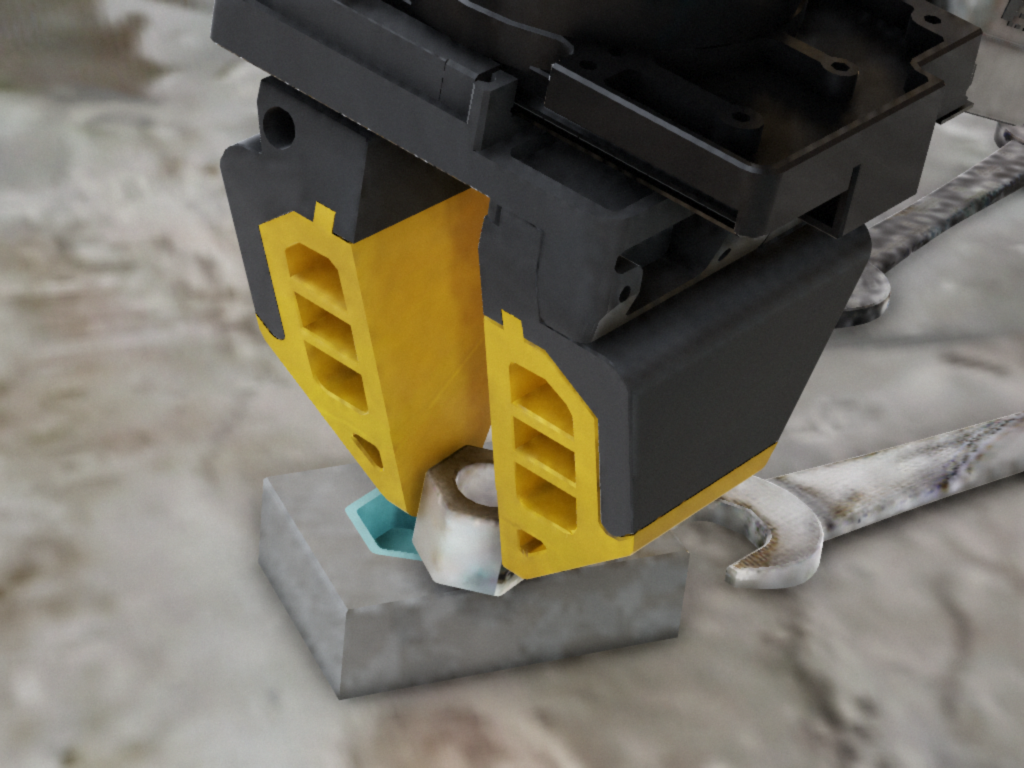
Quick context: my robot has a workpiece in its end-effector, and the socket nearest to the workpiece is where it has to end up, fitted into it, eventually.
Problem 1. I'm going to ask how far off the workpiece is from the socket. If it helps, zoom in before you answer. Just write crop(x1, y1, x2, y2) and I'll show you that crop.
crop(330, 280, 740, 690)
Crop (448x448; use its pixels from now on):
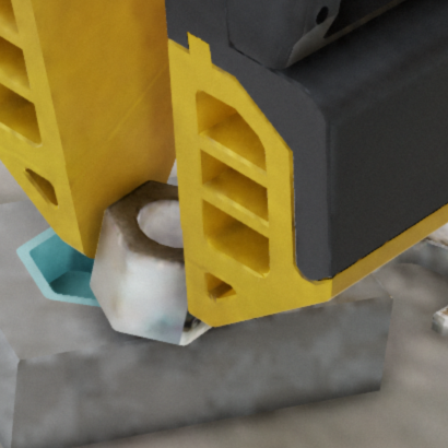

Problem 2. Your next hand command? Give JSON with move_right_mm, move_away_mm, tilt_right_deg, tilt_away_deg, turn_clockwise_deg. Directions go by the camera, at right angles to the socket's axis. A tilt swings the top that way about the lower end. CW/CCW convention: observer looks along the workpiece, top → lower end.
{"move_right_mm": -8.6, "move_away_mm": 11.8, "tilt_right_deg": -5, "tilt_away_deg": 4, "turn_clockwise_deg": 0}

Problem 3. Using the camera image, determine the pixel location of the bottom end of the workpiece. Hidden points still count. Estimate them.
(158, 299)

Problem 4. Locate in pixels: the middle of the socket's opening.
(100, 262)

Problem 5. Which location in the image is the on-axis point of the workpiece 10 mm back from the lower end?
(170, 245)

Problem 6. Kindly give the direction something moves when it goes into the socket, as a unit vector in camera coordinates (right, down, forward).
[-0.09, 0.84, 0.53]

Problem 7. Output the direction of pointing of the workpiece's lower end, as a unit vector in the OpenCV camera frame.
[-0.17, 0.79, 0.59]

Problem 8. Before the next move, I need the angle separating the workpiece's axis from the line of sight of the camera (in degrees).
51 deg

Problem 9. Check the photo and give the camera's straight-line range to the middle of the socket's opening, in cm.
52.3 cm

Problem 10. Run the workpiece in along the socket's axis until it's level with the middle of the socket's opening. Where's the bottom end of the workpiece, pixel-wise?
(156, 316)

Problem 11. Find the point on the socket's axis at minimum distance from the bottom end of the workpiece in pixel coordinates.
(102, 246)
